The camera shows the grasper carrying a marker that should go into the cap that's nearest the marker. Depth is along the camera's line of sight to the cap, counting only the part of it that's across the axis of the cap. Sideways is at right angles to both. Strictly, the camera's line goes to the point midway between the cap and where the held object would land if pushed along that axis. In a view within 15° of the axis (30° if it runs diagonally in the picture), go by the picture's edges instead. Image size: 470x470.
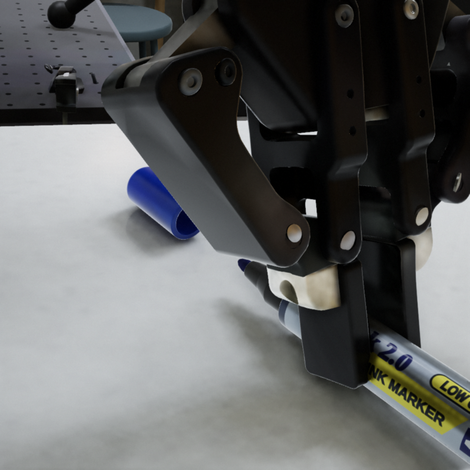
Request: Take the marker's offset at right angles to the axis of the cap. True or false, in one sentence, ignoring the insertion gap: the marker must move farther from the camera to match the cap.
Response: True, it must move farther from the camera.

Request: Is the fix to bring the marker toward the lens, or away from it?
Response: Away from the lens, 3.1 mm.

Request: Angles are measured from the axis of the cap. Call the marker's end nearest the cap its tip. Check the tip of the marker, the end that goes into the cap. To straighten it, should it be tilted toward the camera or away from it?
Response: Toward the camera

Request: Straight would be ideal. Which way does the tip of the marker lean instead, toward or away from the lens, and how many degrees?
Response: Away from the lens, 1.5°

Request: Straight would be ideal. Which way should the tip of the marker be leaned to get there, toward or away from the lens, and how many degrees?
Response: Toward the lens, 1.5°
